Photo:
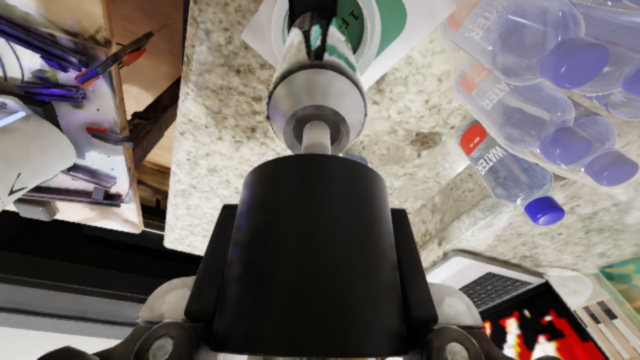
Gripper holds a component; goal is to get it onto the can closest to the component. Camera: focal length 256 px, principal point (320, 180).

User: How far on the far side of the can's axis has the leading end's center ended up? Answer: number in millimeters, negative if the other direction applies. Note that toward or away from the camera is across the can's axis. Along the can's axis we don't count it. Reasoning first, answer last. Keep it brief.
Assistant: Leading end at (315, 195), can at (316, 154)
Gap along the axis ≈ 19.1 mm
Pushed straight on, it lands at (315, 163)
Its miss has a component of 8.6 px further from the camera
Scale that way ≈ 1.91 px/mm
Offset = 8.6 / 1.91 = 4.5 mm
Final answer: 4.5
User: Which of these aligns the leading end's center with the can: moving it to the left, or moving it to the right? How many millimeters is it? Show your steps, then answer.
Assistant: Leading end at (315, 195), can at (316, 154)
Gap along the axis ≈ 19.1 mm
Pushed straight on, it lands at (315, 163)
Its miss has a component of 0.5 px to the left
Scale that way ≈ 2.41 px/mm
Offset = 0.5 / 2.41 = 0.2 mm
Final answer: 0.2 mm right
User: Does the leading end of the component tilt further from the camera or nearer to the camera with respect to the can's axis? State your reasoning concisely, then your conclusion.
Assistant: If it were straight, the component would be seen about 46° from end-on
It's seen about 62° from end-on
Its tail end leans 62 - 46 = 16° further from the camera, so its leading end points nearer to the camera
Final answer: Nearer
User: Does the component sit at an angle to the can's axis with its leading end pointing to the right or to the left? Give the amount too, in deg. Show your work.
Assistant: Leading end at (315, 195)
30 mm back along its center line: (312, 282)
If it were straight, that would be at (313, 273)
The difference has a component of 1.5 px to the left
At about 3.43 px/mm, that's 1.5 / 3.43 = 0.4 mm
Its tail end leans asin(0.4 / 30) = 1° that way, so its leading end points to the right
Final answer: 1 degree right
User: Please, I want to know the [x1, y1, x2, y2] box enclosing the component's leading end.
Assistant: [242, 152, 386, 222]
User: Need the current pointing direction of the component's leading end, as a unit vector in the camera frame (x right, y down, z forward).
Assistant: [0.02, -0.85, 0.53]
